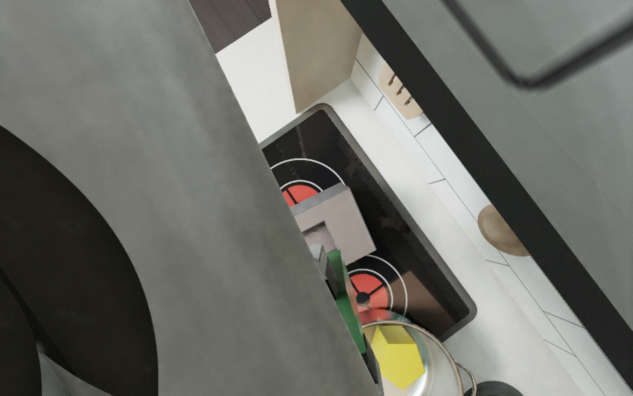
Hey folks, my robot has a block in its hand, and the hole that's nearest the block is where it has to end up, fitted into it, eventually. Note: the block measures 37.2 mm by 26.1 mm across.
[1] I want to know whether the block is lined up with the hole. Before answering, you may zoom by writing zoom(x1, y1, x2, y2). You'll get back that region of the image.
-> zoom(210, 110, 440, 340)
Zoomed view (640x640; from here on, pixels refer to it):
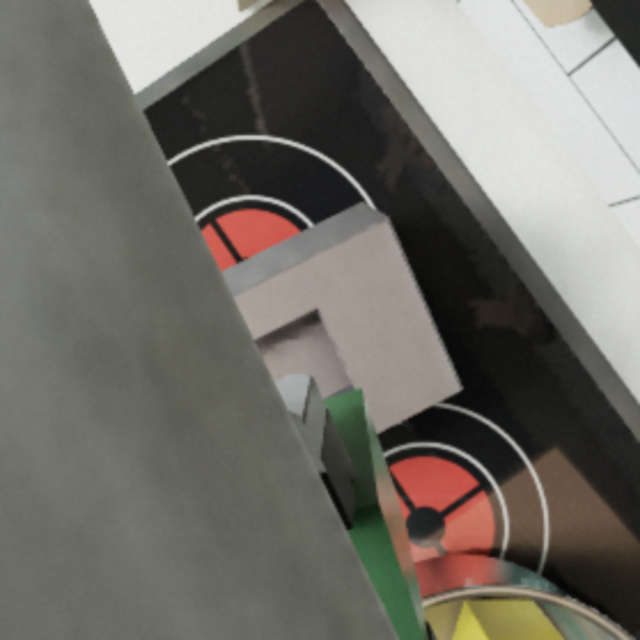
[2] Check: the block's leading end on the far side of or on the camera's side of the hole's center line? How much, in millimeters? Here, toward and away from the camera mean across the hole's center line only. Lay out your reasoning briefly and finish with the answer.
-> Leading end at (282, 484), hole at (273, 387)
Gap along the axis ≈ 68.4 mm
Pushed straight in, it lands at (243, 352)
Its miss has a component of 43.6 px towards the camera
Scale that way ≈ 3.48 px/mm
Offset = 43.6 / 3.48 = 12.5 mm
Final answer: camera's side, 12.5 mm
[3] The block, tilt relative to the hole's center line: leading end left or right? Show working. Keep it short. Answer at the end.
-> Leading end at (282, 484)
10 mm back along its center line: (279, 515)
If it were straight, that would be at (292, 515)
The difference has a component of 11.5 px left
At about 6.16 px/mm, that's 11.5 / 6.16 = 1.9 mm
Its back end leans asin(1.9 / 10) = 11° that way, so its leading end points right
Final answer: right
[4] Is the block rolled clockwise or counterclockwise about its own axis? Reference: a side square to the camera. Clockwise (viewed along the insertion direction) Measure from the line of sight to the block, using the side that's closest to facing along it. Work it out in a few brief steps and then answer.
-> Across its leading end, its midline runs from (184, 512) to (383, 455)
Square to the camera, that would run from (178, 474) to (387, 494)
So it's rolled about 23° counterclockwise
Final answer: counterclockwise
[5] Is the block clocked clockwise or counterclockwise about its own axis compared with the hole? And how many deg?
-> clockwise, 7 deg
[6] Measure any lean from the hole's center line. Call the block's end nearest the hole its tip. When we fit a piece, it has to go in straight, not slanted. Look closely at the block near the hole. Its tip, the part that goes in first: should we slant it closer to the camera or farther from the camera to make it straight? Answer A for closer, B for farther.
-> A
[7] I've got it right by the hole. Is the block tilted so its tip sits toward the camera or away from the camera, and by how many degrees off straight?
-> Tip away from the camera, 5°
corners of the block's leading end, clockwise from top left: (159, 447), (361, 387), (405, 520), (208, 575)
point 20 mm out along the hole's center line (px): (285, 419)
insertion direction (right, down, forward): [-0.17, -0.20, 0.96]
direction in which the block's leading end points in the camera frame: [0.03, -0.19, 0.98]
